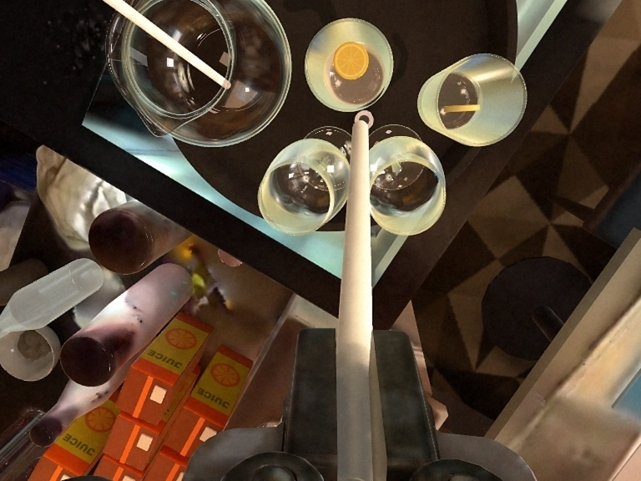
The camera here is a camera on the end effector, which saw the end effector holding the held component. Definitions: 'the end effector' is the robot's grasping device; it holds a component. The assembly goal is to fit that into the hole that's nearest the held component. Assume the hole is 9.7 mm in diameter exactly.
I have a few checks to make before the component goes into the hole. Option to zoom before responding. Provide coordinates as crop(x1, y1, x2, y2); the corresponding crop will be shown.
crop(310, 70, 410, 170)
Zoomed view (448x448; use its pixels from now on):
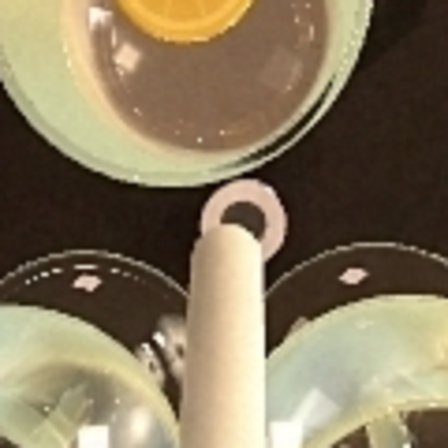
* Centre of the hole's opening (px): [243, 224]
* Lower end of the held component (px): [226, 258]
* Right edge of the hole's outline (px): [267, 225]
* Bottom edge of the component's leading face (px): [226, 293]
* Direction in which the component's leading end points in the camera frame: [0.08, -0.49, 0.87]

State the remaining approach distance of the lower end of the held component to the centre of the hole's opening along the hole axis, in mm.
Unclear when looking along the axis: about 176 to 224 mm. A side view would settle it.
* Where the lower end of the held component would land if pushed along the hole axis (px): [240, 217]
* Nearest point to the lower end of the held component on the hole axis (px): [231, 272]
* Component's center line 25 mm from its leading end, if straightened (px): [223, 268]

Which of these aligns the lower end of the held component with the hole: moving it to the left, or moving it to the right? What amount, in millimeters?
0.6 mm right

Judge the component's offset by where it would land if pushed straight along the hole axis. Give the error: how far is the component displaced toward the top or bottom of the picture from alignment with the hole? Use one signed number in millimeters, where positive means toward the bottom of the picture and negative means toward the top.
-1.5 mm

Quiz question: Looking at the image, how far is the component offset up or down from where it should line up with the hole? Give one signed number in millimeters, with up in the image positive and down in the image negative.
+1.5 mm

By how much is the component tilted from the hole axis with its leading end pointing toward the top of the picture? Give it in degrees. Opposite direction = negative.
14
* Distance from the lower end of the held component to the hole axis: 1.6 mm
